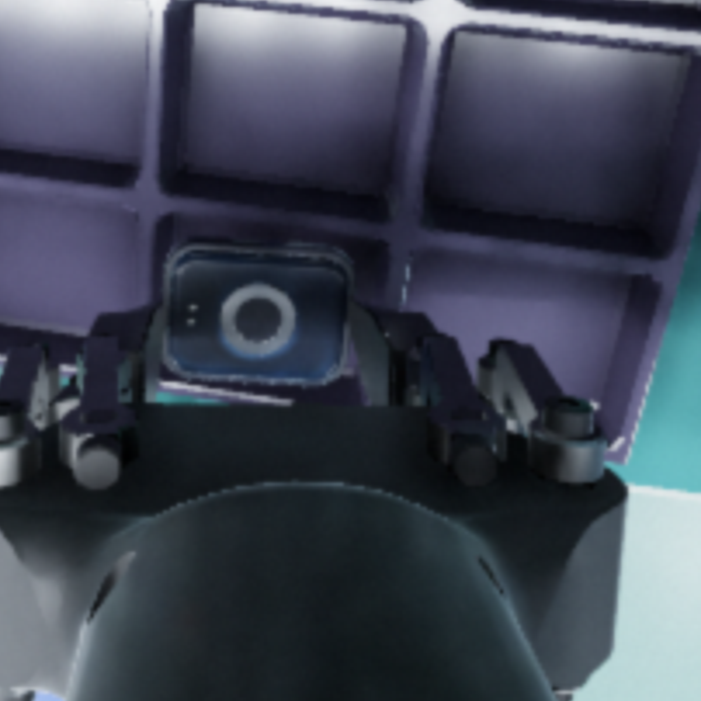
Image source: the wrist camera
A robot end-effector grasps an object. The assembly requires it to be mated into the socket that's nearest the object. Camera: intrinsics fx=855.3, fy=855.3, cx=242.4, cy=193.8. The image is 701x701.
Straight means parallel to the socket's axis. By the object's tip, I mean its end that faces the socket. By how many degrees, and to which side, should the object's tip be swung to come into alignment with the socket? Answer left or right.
7.8 degrees, right
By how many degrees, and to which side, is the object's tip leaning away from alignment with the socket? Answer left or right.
7.8 degrees, left
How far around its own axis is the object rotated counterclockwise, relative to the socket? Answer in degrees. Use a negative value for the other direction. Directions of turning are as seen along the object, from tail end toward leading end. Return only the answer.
1.1
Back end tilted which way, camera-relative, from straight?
Toward the camera.
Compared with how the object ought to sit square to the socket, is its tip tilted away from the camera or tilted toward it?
Away from the camera
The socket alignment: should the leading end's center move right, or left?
right
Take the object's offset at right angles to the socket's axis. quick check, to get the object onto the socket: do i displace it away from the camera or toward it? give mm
away from the camera, 7.1 mm
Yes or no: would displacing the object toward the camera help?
No
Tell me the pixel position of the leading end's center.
[256, 306]
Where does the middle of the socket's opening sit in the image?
[263, 314]
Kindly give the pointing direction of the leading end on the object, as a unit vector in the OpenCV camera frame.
[-0.02, -0.22, 0.98]
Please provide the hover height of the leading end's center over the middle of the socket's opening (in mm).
9.7 mm
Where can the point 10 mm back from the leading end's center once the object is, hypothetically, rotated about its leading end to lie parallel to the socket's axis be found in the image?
[251, 322]
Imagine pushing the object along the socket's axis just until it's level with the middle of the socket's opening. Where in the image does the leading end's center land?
[260, 291]
